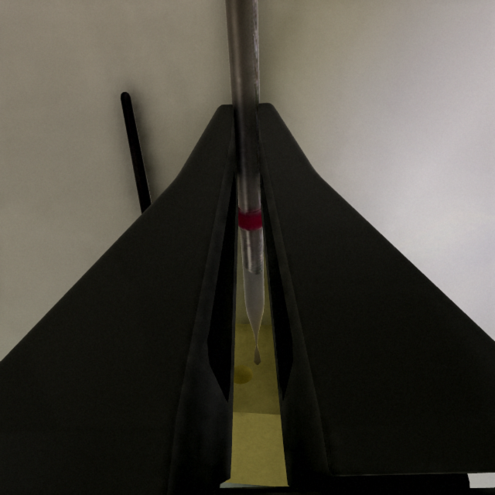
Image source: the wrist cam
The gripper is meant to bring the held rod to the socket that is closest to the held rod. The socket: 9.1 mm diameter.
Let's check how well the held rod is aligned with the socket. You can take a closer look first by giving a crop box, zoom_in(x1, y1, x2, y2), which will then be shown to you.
zoom_in(190, 300, 310, 420)
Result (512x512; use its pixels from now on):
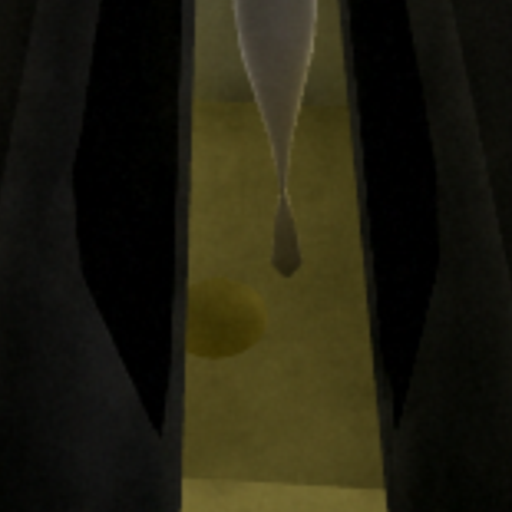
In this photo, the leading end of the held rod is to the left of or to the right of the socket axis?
right
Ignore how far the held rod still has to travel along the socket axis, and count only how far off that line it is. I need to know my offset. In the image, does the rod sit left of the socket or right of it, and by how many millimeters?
Right of it, 6 mm
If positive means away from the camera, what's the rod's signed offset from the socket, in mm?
+3 mm
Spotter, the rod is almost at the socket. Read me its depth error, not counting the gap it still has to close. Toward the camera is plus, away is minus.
-3 mm
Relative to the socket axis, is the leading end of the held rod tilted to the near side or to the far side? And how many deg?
far side, 8.1°
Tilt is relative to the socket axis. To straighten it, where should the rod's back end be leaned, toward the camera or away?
It should be leaned away from the camera.
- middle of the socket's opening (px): (217, 317)
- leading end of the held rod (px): (287, 274)
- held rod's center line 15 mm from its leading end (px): (282, 172)
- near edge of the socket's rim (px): (218, 358)
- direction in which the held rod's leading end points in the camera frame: [0.04, 0.77, 0.64]
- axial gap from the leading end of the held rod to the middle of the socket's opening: 2 mm
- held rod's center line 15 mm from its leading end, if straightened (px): (282, 153)
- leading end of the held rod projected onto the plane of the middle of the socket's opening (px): (287, 291)
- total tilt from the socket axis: 8.1°
